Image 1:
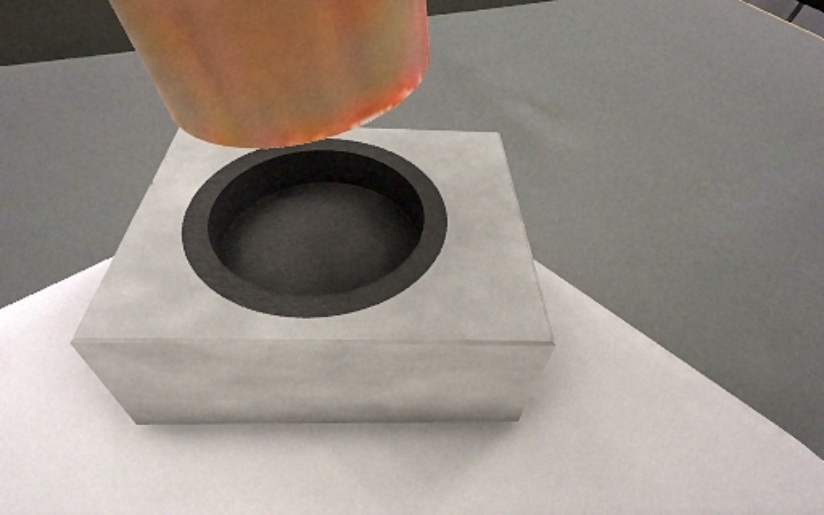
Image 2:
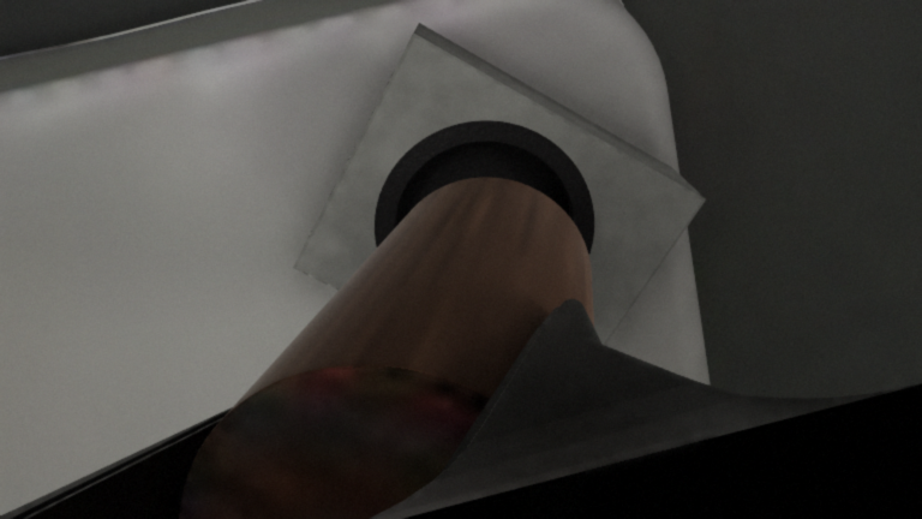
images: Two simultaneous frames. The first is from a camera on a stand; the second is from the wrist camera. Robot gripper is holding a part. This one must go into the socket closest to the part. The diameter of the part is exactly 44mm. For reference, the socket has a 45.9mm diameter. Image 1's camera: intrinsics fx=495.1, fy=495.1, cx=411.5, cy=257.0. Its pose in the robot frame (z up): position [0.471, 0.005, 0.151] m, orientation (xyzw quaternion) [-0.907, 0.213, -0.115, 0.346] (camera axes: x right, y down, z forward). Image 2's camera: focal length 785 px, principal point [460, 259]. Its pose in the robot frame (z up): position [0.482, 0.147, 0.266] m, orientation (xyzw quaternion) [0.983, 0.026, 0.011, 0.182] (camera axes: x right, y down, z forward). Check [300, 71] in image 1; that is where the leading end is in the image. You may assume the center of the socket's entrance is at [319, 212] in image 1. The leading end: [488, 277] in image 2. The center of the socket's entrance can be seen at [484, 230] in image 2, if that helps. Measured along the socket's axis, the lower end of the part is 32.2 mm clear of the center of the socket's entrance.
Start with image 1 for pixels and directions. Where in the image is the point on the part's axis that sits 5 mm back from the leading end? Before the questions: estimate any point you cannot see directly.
[292, 41]
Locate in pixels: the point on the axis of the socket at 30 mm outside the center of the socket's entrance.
[305, 83]
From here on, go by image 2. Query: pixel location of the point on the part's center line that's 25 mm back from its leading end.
[473, 318]
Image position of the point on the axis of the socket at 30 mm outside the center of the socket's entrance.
[490, 274]
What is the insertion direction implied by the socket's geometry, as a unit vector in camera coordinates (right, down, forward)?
[-0.01, -0.36, 0.93]
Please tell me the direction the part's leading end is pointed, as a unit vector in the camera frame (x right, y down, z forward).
[0.14, -0.28, 0.95]
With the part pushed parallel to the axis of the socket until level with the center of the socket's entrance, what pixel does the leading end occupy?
[482, 229]
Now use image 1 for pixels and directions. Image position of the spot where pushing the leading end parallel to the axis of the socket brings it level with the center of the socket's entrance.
[316, 212]
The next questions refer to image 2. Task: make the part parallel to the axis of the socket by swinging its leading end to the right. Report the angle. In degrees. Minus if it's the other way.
-8
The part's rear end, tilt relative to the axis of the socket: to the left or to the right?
Left
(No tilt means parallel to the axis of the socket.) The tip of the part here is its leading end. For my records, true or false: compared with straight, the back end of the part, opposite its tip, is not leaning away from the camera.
True
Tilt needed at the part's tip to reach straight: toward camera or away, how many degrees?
Toward, 5°
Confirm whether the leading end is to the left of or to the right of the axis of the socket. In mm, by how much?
0 mm
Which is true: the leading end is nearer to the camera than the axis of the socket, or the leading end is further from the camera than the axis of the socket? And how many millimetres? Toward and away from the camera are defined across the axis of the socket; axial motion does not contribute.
0 mm
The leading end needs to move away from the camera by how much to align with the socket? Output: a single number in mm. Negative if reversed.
0
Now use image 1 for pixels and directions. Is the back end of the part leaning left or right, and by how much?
Left, 10°
